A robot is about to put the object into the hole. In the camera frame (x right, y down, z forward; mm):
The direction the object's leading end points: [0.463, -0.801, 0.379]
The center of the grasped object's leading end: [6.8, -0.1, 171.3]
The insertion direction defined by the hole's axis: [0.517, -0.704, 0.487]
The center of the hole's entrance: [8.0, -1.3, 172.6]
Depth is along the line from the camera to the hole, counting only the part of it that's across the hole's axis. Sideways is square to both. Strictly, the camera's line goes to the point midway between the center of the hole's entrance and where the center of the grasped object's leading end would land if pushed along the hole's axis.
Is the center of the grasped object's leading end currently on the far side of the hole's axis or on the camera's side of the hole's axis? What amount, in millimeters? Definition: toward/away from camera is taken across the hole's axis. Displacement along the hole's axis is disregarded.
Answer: Camera's side, 0.3 mm
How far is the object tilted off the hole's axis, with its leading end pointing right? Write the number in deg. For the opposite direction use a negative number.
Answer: -5.6
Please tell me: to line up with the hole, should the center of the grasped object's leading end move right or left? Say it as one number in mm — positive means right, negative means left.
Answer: 0.3
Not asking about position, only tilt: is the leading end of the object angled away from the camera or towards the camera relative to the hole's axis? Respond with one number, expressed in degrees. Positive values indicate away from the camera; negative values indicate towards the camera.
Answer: -7.0
